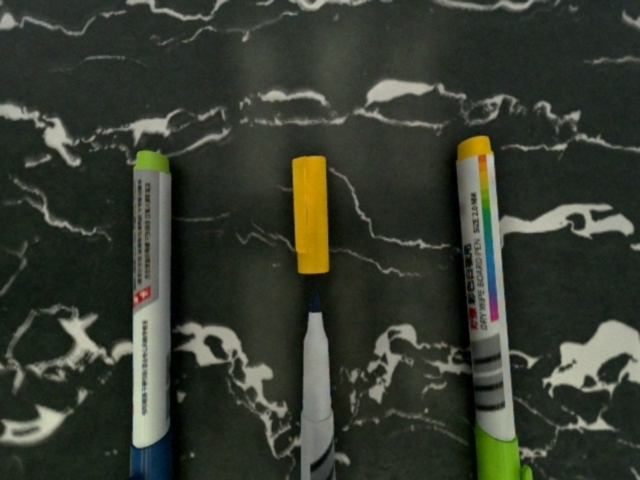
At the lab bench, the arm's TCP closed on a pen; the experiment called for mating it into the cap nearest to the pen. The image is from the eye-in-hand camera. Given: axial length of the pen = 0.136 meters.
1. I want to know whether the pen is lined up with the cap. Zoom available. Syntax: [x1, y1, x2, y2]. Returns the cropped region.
[270, 230, 420, 380]
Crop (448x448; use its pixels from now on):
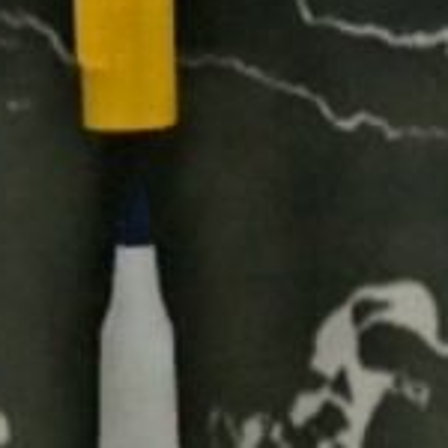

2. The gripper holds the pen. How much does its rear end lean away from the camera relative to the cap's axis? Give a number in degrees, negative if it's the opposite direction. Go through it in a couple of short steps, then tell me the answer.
Leading end at (134, 178)
20 mm back along its center line: (137, 364)
If it were straight, that would be at (141, 350)
The difference has a component of 17.0 px toward the camera
At about 4.49 px/mm, that's 17.0 / 4.49 = 3.8 mm
Its rear end leans asin(3.8 / 20) = 11° that way, so its leading end points away from the camera
Answer: -11
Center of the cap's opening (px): (130, 124)
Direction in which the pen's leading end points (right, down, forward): [-0.02, -0.97, 0.23]
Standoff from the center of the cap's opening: 6.4 mm
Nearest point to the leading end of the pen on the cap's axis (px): (132, 178)
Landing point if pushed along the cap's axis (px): (131, 124)
